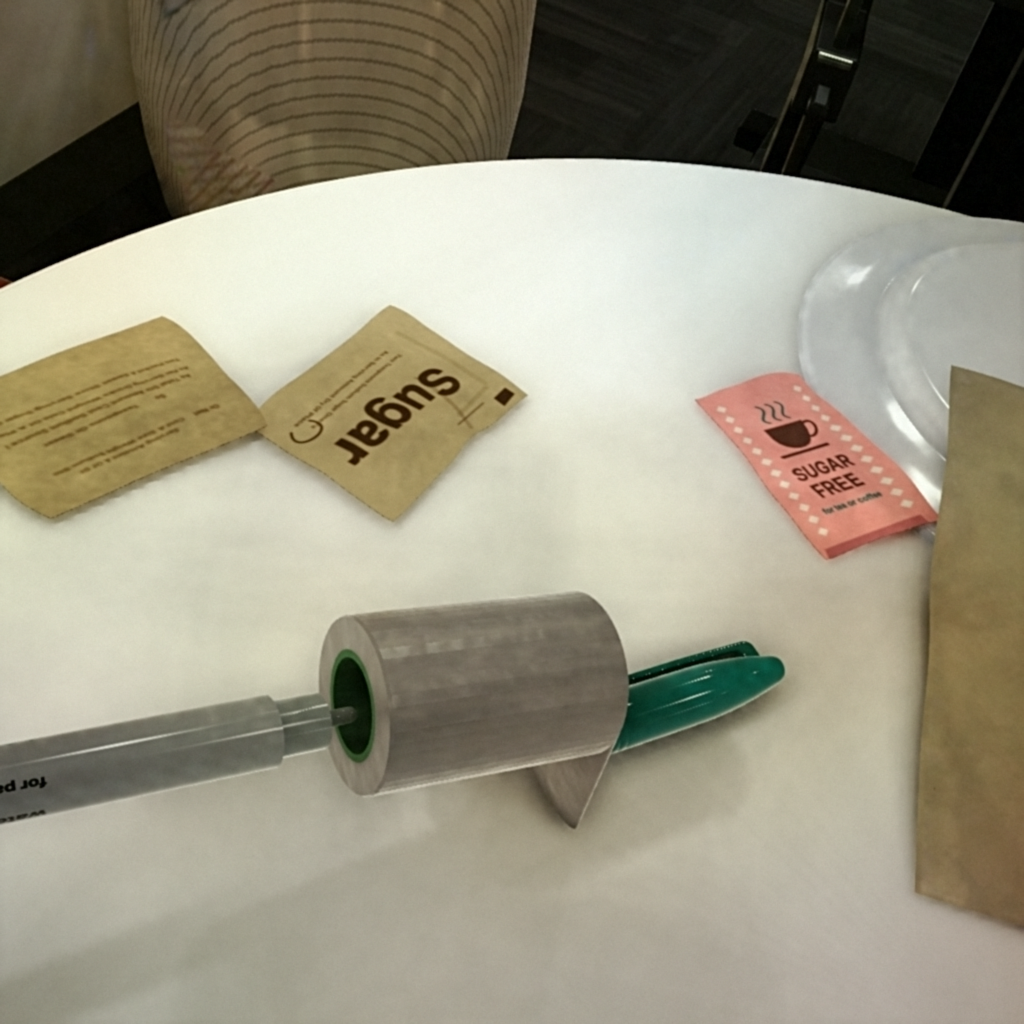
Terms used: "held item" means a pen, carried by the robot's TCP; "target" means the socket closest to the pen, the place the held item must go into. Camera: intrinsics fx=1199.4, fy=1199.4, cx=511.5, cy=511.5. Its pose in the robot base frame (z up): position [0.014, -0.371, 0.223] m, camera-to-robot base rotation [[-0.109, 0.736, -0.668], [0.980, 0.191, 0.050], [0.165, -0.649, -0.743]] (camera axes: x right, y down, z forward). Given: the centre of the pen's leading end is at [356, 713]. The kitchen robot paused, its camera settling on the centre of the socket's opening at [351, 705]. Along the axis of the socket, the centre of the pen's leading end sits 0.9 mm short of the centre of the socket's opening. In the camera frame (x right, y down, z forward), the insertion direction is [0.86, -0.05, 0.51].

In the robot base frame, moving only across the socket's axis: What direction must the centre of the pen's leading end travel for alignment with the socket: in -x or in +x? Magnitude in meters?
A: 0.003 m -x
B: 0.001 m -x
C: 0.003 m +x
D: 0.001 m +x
A
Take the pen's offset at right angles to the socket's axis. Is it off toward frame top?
No
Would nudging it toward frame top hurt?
No
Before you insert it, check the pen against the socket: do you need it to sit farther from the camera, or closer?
Farther
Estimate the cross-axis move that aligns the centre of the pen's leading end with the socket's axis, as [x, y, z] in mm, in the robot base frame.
[-2.5, -2.0, -2.5]
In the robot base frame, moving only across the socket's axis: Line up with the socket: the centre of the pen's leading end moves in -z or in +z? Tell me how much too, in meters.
0.003 m -z
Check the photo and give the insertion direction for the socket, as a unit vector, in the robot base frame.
[-0.47, 0.86, -0.20]
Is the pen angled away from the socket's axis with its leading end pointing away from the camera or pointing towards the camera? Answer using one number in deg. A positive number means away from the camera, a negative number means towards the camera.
1.6
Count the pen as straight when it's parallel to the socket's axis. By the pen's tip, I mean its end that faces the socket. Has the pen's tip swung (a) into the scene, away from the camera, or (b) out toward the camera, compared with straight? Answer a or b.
a
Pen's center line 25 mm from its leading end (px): [212, 742]
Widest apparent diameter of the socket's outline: 98 px
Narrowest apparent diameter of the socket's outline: 37 px
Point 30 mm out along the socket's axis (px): [176, 731]
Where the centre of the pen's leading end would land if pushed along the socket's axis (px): [361, 712]
